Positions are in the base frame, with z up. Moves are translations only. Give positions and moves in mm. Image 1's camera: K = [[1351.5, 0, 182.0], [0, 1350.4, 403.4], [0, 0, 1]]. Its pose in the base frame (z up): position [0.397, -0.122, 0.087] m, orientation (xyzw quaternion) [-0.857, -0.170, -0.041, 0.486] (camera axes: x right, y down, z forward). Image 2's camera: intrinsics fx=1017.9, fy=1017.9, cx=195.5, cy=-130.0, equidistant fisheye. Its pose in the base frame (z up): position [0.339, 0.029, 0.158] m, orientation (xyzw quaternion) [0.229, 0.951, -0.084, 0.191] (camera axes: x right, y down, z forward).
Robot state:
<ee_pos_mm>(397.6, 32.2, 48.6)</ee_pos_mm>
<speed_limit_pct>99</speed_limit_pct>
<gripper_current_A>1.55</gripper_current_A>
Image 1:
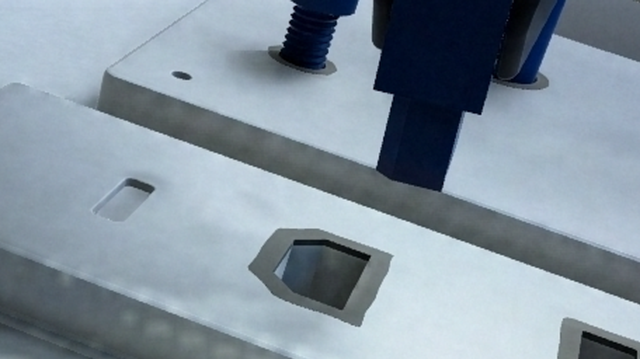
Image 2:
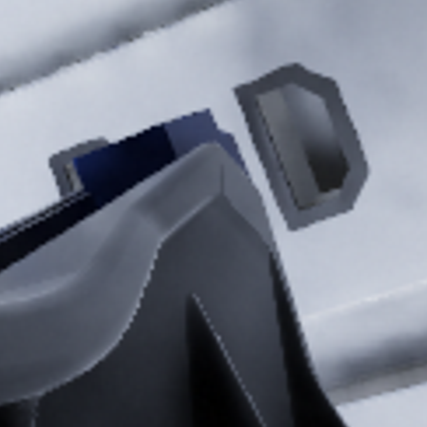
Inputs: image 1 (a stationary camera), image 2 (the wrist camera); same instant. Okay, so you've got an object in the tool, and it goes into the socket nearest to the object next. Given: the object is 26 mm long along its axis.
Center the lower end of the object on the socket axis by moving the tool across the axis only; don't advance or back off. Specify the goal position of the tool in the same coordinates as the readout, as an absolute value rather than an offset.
(391.1, 31.7, 48.6)

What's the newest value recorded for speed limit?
99%

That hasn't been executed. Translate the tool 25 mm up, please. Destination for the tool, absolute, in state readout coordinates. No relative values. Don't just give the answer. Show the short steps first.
Now at (397.6, 32.2, 48.6)
Move by (0.0, 0.0, 25.0)
x: 397.6 + 0.0 = 397.6
y: 32.2 + 0.0 = 32.2
z: 48.6 + 25.0 = 73.6
Answer: (397.6, 32.2, 73.6)
